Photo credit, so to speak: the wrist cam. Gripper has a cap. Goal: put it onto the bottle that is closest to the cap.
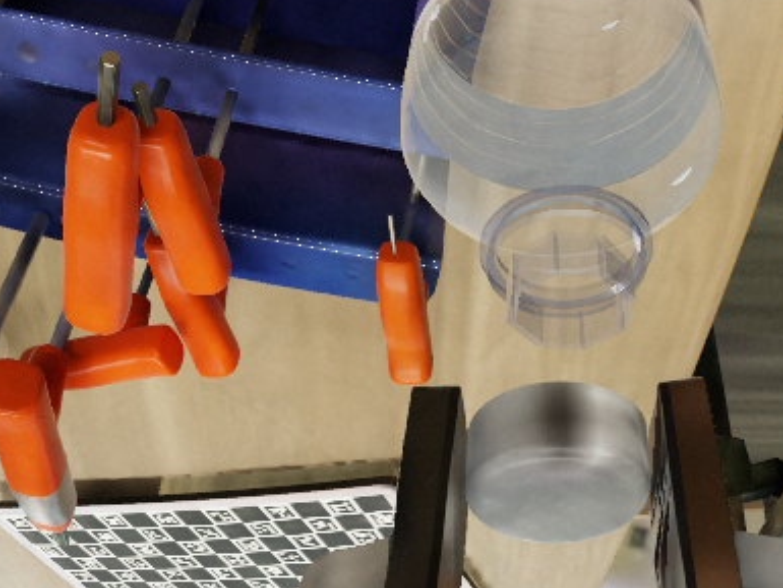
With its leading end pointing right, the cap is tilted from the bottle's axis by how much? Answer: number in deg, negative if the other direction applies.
+0.7

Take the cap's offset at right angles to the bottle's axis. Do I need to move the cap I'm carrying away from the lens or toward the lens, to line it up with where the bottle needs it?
I need to move it away from the lens.

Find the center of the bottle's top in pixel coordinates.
[570, 310]

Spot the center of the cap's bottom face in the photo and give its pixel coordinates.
[557, 435]

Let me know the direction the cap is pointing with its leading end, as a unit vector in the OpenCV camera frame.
[0.01, -0.58, 0.82]

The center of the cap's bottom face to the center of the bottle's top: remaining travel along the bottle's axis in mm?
25.9 mm

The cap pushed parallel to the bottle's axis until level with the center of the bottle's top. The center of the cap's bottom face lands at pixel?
[552, 303]
